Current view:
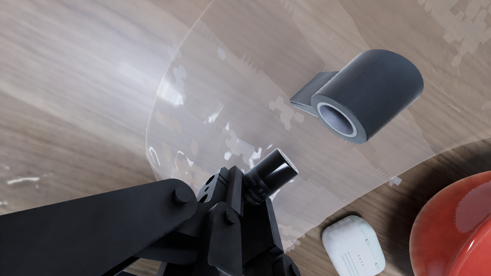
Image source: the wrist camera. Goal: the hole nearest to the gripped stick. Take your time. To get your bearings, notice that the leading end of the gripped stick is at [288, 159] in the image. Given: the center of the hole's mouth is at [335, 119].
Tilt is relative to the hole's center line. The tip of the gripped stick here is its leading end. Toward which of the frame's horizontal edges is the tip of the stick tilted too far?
Toward the bottom edge
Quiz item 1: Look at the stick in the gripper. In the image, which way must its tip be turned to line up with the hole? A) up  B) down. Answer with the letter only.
A
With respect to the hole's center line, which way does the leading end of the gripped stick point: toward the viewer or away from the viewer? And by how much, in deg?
Toward, 7°
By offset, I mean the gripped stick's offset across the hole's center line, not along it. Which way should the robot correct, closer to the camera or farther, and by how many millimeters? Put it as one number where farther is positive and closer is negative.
-3.7 mm
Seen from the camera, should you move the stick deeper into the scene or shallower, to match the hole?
Shallower
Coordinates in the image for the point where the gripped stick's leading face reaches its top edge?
[277, 147]
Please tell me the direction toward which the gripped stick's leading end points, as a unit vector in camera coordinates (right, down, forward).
[0.73, -0.65, -0.20]
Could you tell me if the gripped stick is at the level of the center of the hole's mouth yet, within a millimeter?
No
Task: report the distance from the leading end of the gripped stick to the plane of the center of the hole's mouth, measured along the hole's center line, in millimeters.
31.0 mm
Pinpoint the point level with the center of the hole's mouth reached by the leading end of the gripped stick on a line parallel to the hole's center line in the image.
[332, 121]
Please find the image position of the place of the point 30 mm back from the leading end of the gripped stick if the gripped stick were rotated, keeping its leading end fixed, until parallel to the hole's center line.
[247, 195]
